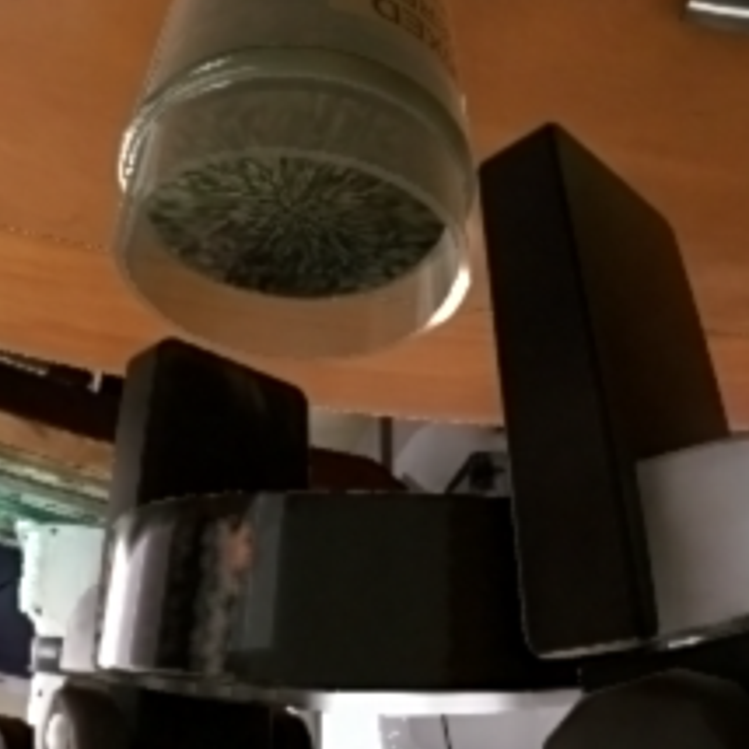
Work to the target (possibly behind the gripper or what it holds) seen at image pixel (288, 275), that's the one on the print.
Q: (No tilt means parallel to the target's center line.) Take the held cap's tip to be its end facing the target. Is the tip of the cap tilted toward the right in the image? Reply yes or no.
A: yes
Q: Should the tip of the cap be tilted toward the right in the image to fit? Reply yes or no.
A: no
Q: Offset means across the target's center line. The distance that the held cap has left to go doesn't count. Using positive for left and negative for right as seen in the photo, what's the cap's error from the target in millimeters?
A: -9.8 mm
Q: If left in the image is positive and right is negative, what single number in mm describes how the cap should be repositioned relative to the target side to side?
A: +9.8 mm
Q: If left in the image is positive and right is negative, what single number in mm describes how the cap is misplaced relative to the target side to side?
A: -9.8 mm
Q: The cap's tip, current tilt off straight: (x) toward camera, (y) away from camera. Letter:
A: x
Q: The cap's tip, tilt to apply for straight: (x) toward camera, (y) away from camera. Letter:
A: y
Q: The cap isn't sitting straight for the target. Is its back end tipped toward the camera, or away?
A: Away
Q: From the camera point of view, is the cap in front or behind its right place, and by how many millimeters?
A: In front, 4.5 mm
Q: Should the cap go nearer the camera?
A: No
